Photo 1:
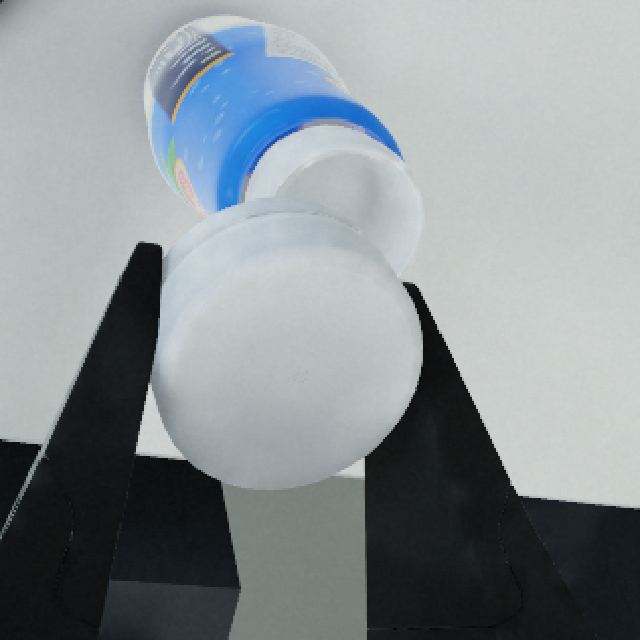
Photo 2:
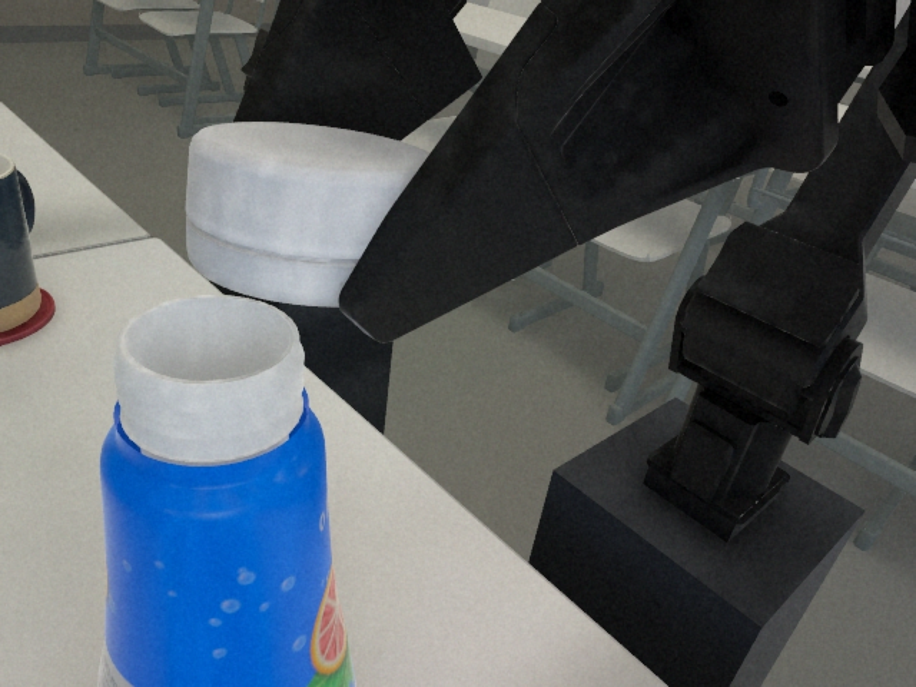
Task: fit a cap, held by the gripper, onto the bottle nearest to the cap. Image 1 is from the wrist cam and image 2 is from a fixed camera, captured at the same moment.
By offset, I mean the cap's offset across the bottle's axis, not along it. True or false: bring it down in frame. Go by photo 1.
False
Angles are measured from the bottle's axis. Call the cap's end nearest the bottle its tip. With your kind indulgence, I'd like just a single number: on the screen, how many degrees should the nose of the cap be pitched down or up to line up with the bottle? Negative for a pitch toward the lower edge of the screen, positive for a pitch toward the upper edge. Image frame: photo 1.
-6.5°
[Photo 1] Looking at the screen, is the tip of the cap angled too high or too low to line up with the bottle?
Too high
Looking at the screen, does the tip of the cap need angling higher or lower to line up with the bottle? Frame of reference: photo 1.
Lower
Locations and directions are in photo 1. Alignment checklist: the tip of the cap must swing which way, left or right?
right
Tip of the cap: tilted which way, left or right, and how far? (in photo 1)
3.3° to the left
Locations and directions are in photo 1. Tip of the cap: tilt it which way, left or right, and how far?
3.3° to the right
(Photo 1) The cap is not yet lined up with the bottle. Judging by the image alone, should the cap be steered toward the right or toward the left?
Toward the right
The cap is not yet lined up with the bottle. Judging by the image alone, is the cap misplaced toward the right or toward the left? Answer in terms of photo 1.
Toward the left
